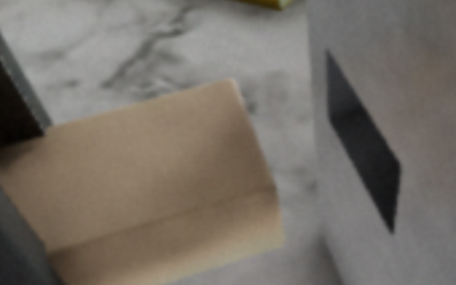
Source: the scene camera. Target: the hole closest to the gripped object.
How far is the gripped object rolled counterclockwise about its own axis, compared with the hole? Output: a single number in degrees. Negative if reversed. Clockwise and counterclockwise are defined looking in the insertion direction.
1
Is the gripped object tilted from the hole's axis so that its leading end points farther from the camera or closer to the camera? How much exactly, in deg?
0 deg
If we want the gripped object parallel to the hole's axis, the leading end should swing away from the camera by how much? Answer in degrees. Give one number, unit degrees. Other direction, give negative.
0
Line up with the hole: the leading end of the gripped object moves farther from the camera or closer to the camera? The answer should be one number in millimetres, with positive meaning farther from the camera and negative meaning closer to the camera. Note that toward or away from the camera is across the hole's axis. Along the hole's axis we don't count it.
-6.4
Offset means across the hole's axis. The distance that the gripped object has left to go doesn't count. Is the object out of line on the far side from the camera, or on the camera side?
On the far side from the camera, 6.4 mm.
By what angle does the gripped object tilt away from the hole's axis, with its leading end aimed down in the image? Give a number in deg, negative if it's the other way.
0
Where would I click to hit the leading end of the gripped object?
[259, 157]
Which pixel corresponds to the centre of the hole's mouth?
[358, 138]
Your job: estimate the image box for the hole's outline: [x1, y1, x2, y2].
[325, 44, 401, 237]
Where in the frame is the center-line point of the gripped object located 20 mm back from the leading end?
[133, 194]
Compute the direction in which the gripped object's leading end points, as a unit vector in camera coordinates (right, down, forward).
[0.95, -0.28, 0.13]
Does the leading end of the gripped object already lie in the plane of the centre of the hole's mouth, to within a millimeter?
No
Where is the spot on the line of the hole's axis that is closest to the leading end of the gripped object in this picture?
[266, 165]
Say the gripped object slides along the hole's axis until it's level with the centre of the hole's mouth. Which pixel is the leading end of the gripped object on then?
[344, 132]
